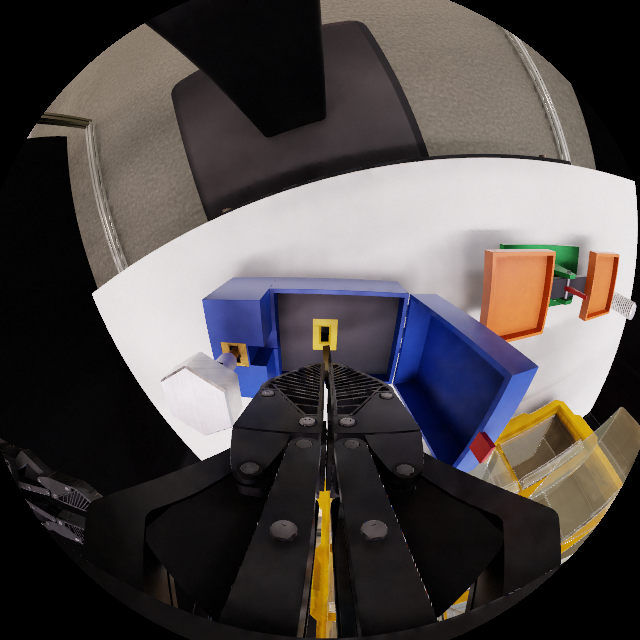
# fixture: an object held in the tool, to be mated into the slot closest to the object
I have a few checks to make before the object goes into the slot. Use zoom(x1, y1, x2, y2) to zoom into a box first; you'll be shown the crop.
zoom(270, 300, 370, 400)
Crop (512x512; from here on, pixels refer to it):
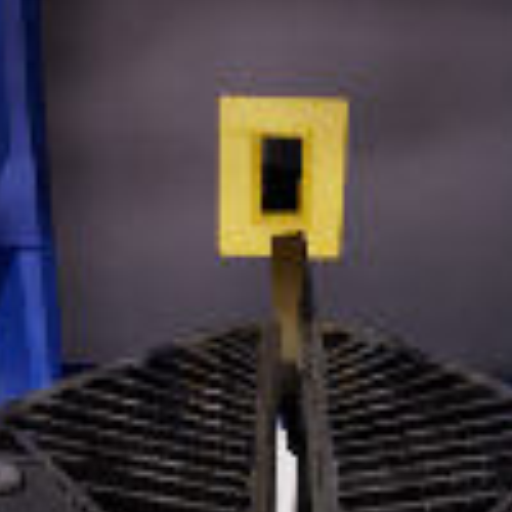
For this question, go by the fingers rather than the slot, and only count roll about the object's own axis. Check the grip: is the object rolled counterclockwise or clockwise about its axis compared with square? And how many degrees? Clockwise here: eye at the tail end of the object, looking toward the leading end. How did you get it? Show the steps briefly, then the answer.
Across its leading end, its midline runs from [275, 275] to [310, 271]
Square in the fingers, that would run from [275, 273] to [310, 274]
So it's rolled about 9° counterclockwise
Final answer: counterclockwise, 9°
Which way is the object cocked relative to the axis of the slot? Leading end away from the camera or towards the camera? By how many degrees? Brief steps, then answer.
Leading end at [292, 273]
30 mm back along its center line: [292, 388]
If it were straight, that would be at [289, 426]
The difference has a component of 35.4 px towards the camera
At about 7.37 px/mm, that's 35.4 / 7.37 = 4.8 mm
Its tail end leans asin(4.8 / 30) = 9° that way, so its leading end points away from the camera
Final answer: away, 9°
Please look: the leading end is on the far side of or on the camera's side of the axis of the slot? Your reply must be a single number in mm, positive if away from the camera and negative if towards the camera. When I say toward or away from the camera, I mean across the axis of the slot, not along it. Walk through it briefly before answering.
Leading end at [292, 273], slot at [281, 180]
Gap along the axis ≈ 24.5 mm
Pushed straight in, it lands at [295, 181]
Its miss has a component of 0.9 px away from the camera
Scale that way ≈ 6.12 px/mm
Offset = 0.9 / 6.12 = 0.1 mm
Final answer: 0.1
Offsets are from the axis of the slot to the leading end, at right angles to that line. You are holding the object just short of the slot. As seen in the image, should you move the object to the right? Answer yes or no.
No
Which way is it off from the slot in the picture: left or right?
Right
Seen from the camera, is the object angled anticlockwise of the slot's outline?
Yes
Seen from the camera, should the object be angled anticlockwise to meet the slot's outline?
No
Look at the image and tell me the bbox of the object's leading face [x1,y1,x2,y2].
[269, 230, 315, 316]
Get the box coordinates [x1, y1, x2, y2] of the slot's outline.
[253, 133, 310, 225]
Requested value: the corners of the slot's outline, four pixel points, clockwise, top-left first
[255, 133], [310, 135], [306, 225], [253, 223]
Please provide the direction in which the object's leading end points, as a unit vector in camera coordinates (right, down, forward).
[0.03, -0.27, 0.96]
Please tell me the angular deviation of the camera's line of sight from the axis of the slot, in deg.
28°
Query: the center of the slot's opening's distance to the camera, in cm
17.5 cm
